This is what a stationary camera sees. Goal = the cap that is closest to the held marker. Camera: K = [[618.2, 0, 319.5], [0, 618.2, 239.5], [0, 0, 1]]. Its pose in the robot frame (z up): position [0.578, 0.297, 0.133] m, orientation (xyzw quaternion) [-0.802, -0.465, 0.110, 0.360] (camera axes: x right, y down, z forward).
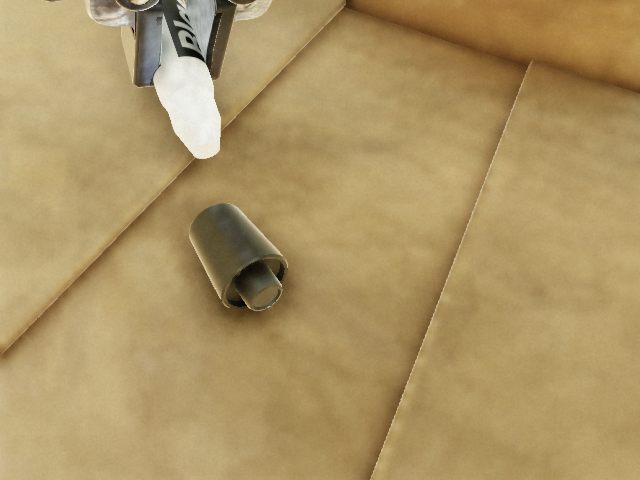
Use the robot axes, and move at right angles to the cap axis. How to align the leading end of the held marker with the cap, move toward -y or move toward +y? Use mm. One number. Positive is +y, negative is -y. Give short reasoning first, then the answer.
Move to the right ≈ -10.5 mm, along [0.00, 0.89, 0.46]
Move away from the viewer ≈ -2.6 mm, along [0.01, 0.46, -0.89]
y: -10.5 × 0.89 + -2.6 × 0.46 = -10.5 mm
Answer: -10.5
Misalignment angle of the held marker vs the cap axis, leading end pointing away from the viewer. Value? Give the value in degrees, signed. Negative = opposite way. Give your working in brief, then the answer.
Leading end at x=206, y=150
50 mm back along its center line: x=163, y=25
If it were straight, that would be at x=139, y=63
The difference has a component of 23.3 px toward the viewer
At about 2.64 px/mm, that's 23.3 / 2.64 = 8.8 mm
Its back end leans asin(8.8 / 50) = 10° that way, so its leading end points away from the viewer
Answer: 10
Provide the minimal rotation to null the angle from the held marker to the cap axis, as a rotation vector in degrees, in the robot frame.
[0, -16, 9]
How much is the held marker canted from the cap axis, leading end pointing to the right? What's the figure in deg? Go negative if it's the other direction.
-16
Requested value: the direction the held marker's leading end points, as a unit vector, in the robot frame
[0.95, -0.16, -0.27]
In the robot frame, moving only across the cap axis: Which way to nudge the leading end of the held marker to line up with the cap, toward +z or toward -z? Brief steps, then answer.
Move to the right ≈ -10.5 mm, along [0.00, 0.89, 0.46]
Move away from the viewer ≈ -2.6 mm, along [0.01, 0.46, -0.89]
z: -10.5 × 0.46 + -2.6 × -0.89 = -2.5 mm
Answer: -z
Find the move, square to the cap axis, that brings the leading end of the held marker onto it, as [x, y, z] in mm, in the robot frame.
[0.0, -10.5, -2.6]
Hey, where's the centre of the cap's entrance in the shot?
x=214, y=224
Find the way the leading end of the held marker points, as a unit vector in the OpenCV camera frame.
[0.34, 0.87, -0.36]
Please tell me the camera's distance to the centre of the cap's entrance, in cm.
16.8 cm
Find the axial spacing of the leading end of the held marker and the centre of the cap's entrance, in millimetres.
26.1 mm
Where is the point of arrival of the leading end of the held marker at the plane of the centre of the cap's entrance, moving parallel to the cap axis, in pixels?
x=249, y=206
